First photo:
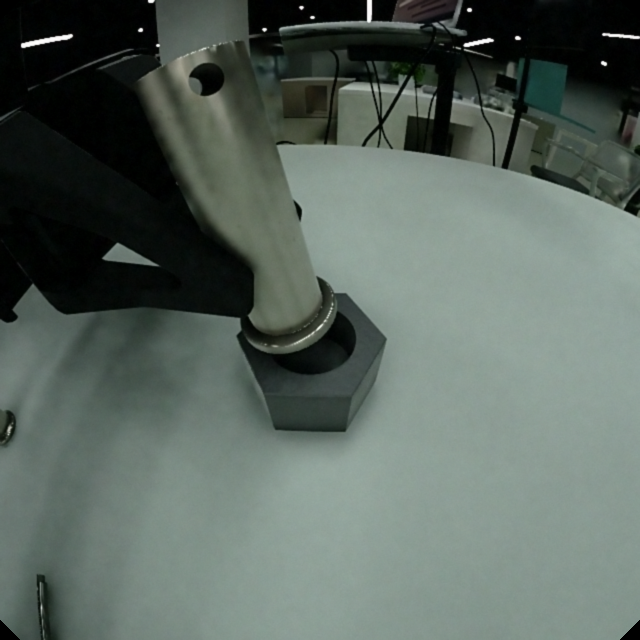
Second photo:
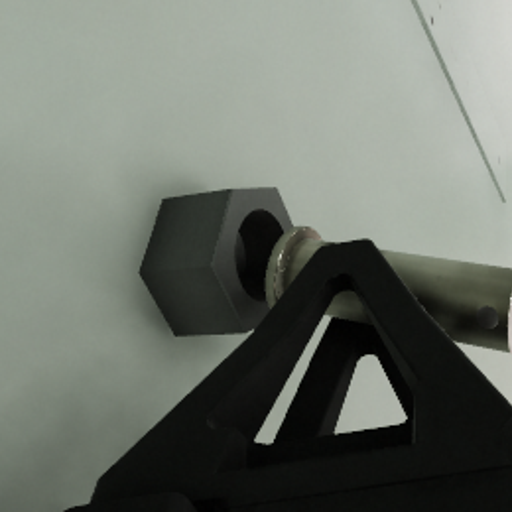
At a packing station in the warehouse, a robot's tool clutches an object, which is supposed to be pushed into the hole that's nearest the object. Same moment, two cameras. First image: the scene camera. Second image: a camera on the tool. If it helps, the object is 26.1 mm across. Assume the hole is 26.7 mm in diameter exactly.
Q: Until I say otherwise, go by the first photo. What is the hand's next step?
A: Tilt the object's rear end 12° to the right, pivoting on its leading end. Shift the object 5.6 mm to the right. Then push it straight in.
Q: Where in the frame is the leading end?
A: (289, 313)
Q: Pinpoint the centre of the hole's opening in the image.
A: (310, 336)
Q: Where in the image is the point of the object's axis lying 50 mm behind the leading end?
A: (213, 129)
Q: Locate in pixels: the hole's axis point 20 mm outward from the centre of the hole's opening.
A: (309, 283)
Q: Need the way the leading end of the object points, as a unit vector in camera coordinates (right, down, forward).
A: [0.21, 0.63, 0.75]
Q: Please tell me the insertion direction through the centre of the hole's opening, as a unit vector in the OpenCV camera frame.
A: [0.00, 0.69, 0.73]
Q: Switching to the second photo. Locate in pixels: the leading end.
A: (292, 271)
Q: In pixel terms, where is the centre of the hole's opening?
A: (263, 255)
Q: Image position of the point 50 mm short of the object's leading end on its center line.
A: (462, 301)
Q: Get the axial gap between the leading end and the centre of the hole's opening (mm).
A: 10.3 mm
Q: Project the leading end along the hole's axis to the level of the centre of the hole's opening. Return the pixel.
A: (261, 274)
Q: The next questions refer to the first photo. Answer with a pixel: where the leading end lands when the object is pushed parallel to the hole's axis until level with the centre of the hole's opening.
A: (291, 338)
